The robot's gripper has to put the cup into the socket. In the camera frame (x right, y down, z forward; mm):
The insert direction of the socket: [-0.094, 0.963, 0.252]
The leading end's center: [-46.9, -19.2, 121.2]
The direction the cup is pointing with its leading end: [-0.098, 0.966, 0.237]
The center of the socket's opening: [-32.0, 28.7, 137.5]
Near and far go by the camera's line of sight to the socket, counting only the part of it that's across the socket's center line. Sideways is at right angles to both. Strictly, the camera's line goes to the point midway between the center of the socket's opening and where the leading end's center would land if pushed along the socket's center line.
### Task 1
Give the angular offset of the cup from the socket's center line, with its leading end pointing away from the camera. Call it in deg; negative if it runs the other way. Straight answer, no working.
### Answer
-1

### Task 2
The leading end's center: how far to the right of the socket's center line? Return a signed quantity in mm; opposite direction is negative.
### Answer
-19.8

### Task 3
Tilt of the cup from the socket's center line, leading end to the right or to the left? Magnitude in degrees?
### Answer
0°
